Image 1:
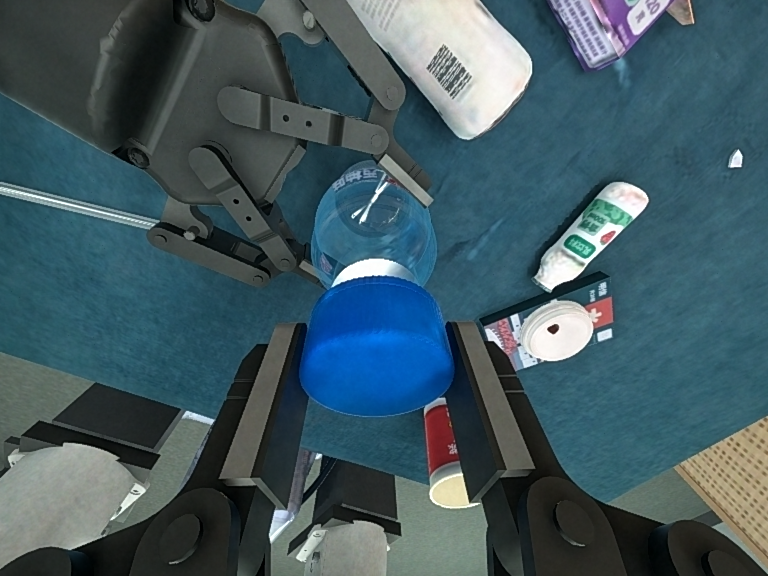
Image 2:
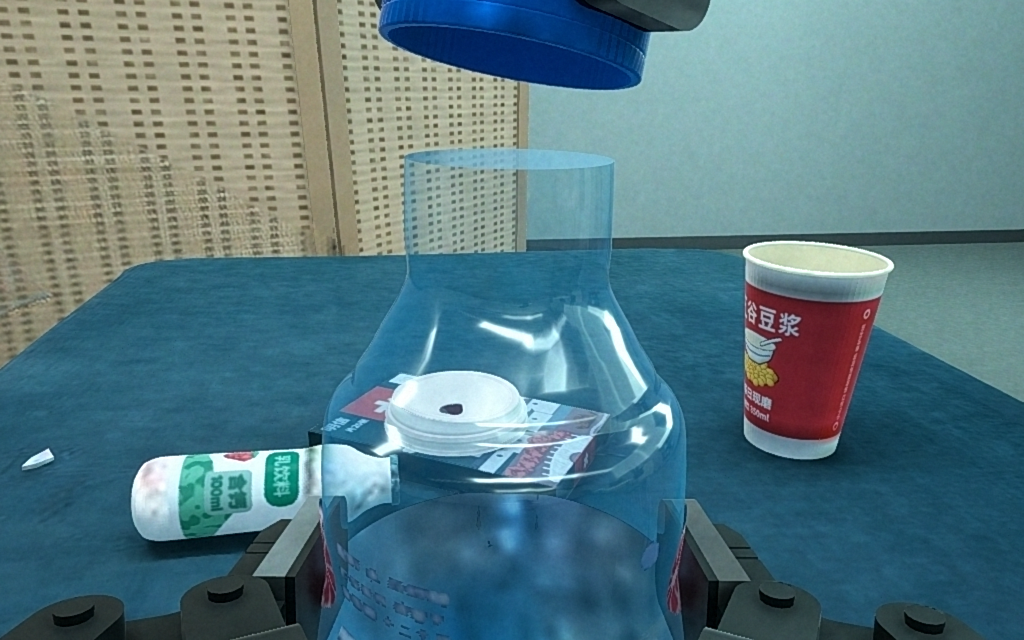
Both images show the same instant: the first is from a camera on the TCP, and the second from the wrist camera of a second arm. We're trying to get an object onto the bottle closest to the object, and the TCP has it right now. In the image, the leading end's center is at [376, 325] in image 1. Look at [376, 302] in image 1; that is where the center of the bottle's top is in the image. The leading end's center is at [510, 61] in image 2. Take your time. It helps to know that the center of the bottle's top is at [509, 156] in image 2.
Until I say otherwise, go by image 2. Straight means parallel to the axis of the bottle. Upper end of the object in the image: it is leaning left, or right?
right
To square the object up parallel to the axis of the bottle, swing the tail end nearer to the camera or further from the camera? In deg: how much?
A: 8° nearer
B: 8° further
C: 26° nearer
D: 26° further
A
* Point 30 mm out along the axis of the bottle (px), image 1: [378, 361]
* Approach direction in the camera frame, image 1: [-0.04, -0.47, 0.88]
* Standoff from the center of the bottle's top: 14.5 mm
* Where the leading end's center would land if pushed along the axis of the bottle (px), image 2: [509, 156]
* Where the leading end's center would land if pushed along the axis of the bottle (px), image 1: [375, 301]
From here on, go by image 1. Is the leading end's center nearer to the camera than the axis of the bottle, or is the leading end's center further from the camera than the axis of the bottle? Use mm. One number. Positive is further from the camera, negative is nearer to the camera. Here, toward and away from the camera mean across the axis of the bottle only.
-0.2
